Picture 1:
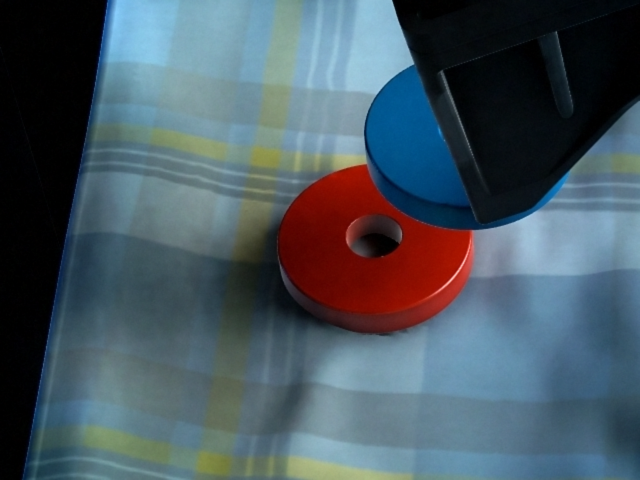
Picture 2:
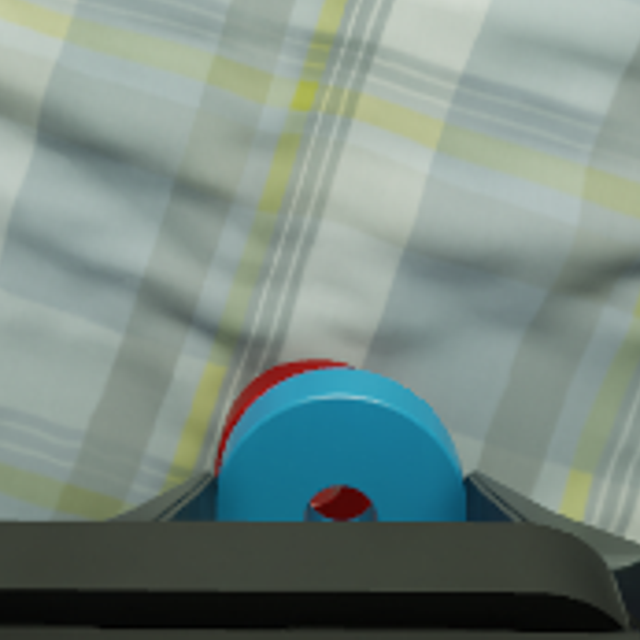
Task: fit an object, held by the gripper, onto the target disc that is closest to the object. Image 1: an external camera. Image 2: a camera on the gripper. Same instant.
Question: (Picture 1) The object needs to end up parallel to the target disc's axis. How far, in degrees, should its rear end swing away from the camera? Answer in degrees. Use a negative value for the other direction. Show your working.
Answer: If it were straight, the object would be seen about 42° from end-on
It's seen about 41° from end-on
Its rear end leans 42 - 41 = 1° toward the camera, so its leading end points away from the camera
Final answer: 1
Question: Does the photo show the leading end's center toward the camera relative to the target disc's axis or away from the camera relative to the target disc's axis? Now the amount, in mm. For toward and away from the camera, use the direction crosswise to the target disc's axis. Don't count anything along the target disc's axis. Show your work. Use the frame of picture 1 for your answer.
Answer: Picture 1: leading end at (469, 151), target disc at (374, 235)
Picture 2: leading end at (340, 486), target disc at (314, 477)
Let g be the gap along the axis, d the offset away from picture 1's camera, and s the offset to the right in picture 1
s ≈ 22.8 mm
In picture 1 it looks 15.8 mm out along the axis: 0.64 g + 0.77 d - 0.03 s = 15.8
In picture 2 it looks 4.8 mm across the axis (right is positive): -1.0 d + 0.08 s = 4.8
Solving: g = 29.3 mm, d = -3.0 mm
Final answer: 3.0 mm toward
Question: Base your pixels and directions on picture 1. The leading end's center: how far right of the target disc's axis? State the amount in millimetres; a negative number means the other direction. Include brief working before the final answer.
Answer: Leading end at (469, 151), target disc at (374, 235)
Gap along the axis ≈ 29.4 mm
Pushed straight on, it lands at (474, 236)
Its miss has a component of 100.1 px right
Scale that way ≈ 4.38 px/mm
Offset = 100.1 / 4.38 = 22.9 mm
Final answer: 22.9
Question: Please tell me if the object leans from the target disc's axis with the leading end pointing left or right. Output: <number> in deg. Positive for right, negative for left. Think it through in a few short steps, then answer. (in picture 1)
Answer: Leading end at (469, 151)
10 mm back along its center line: (468, 120)
If it were straight, that would be at (467, 120)
The difference has a component of 0.7 px right
At about 4.7 px/mm, that's 0.7 / 4.7 = 0.1 mm
Its rear end leans asin(0.1 / 10) = 1° that way, so its leading end points left
Final answer: -1
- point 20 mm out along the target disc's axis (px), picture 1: (367, 178)
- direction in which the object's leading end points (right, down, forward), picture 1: [0.08, 0.62, 0.78]
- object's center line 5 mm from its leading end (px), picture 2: (340, 508)
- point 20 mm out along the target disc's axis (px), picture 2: (310, 556)
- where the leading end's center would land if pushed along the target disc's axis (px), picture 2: (341, 381)
